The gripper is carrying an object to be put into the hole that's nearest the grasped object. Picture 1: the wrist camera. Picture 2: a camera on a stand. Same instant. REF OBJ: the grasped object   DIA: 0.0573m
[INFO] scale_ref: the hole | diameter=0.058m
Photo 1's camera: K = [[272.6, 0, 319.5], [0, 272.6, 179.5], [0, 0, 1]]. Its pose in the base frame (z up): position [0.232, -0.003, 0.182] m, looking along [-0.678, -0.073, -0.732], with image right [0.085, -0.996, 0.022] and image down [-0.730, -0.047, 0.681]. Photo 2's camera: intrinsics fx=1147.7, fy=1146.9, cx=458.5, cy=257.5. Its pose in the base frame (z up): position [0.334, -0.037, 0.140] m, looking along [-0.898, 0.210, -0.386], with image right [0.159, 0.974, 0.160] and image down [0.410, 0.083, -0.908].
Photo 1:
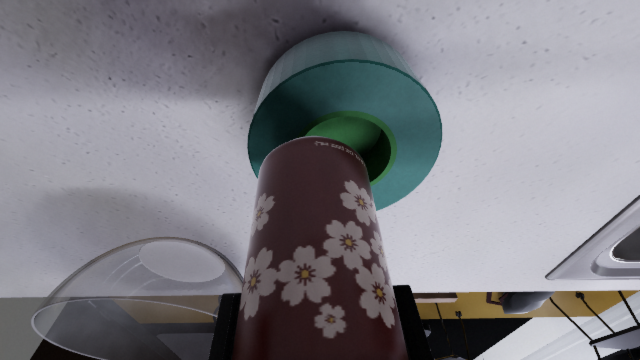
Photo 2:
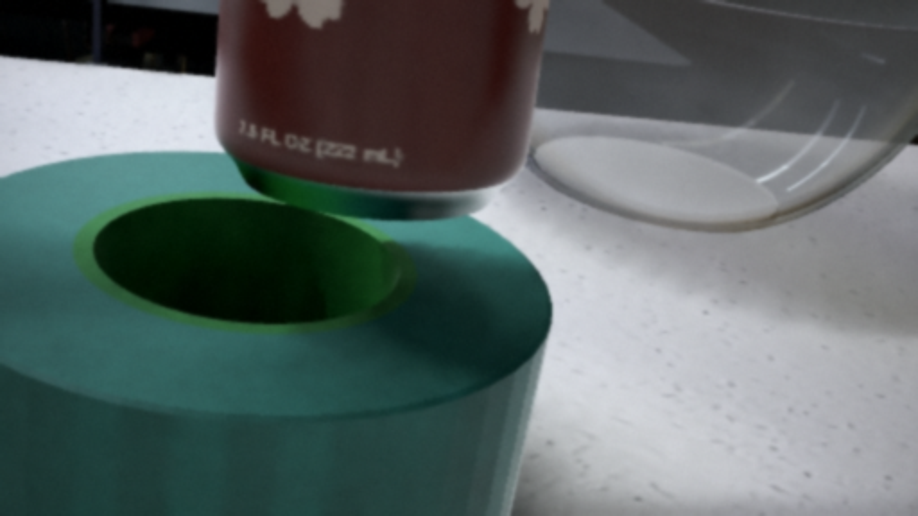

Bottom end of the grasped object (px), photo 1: (313, 167)
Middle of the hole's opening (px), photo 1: (344, 157)
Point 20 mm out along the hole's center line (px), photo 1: (347, 179)
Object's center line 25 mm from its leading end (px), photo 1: (314, 204)
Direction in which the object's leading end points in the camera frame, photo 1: [-0.04, -0.75, 0.66]
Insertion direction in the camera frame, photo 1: [-0.02, -0.68, 0.73]
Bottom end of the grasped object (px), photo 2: (368, 185)
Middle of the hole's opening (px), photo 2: (250, 254)
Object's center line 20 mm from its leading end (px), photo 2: (378, 78)
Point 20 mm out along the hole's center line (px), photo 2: (260, 156)
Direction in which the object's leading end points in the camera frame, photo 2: [-0.12, 0.94, 0.31]
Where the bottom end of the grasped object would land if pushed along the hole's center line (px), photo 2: (355, 276)
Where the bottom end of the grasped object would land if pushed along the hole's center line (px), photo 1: (312, 147)

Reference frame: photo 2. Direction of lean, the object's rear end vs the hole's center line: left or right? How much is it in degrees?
Left, 2.2 deg

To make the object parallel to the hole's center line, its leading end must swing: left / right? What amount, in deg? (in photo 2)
Left, 2.2 deg

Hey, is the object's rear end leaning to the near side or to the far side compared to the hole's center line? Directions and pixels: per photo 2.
Far side

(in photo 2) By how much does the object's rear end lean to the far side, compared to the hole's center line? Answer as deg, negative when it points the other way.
5.1

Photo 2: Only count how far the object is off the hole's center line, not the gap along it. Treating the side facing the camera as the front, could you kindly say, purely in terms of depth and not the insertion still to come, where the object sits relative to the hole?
In front of it

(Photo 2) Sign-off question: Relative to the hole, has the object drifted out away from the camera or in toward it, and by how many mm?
In toward the camera, 5 mm

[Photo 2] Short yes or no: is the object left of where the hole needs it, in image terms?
No

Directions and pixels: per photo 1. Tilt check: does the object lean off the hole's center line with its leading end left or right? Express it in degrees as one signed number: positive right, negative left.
-0.8
